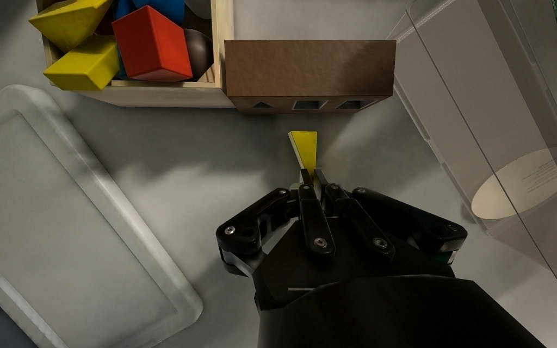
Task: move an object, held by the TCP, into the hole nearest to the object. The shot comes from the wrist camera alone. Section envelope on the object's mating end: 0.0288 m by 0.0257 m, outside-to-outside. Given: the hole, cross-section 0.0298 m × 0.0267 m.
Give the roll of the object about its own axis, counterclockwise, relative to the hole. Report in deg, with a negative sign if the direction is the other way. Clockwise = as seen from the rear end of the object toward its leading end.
-1
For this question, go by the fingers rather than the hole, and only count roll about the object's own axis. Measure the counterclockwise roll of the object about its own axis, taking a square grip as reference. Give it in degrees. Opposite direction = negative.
-3
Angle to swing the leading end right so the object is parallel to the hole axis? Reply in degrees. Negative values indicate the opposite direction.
-2
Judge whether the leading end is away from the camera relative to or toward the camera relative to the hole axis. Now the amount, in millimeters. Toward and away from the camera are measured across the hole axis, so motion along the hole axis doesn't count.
Can't tell exactly from this view: probably between 2.0 mm away and 18.0 mm away. A closer look or another angle would help.
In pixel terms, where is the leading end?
(301, 132)
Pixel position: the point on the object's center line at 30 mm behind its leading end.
(300, 161)
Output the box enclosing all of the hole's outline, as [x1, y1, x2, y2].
[293, 100, 327, 109]
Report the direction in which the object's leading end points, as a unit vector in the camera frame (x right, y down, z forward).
[0.01, -0.98, -0.18]
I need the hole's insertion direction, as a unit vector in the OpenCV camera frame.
[-0.02, -0.99, -0.13]
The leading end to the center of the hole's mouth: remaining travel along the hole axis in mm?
24.9 mm
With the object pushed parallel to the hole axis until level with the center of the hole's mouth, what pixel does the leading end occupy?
(301, 107)
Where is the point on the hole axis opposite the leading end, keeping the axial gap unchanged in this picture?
(308, 131)
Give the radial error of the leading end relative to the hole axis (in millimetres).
8.8 mm
